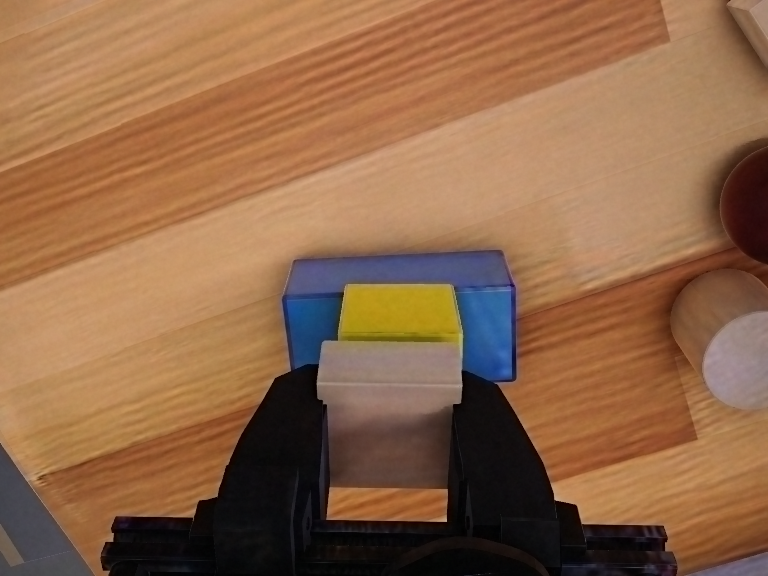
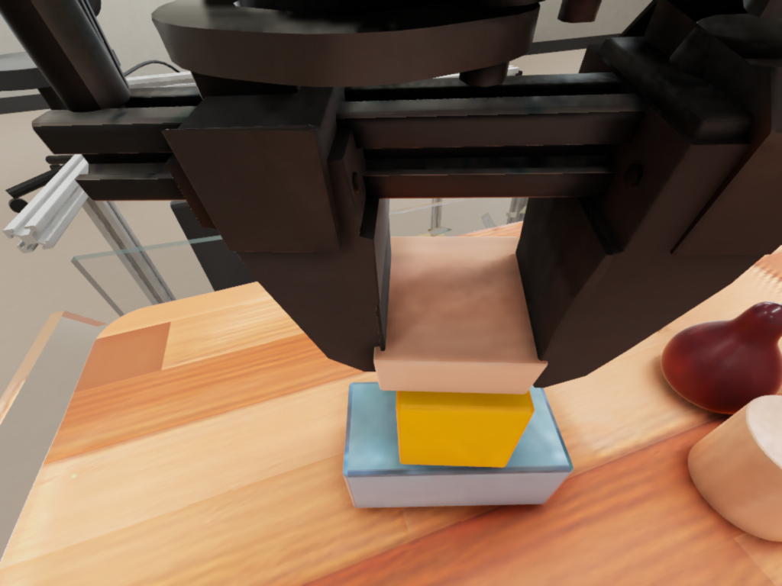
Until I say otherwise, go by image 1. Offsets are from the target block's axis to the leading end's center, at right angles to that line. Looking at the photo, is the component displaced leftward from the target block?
Yes
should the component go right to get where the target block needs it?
yes
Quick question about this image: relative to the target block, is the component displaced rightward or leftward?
It's displaced leftward.
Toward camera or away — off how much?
2.2 mm toward the camera.
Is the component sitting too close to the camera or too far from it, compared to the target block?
Too close
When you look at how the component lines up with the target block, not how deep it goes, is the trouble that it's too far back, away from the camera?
No
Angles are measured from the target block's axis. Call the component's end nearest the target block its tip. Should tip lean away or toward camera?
away
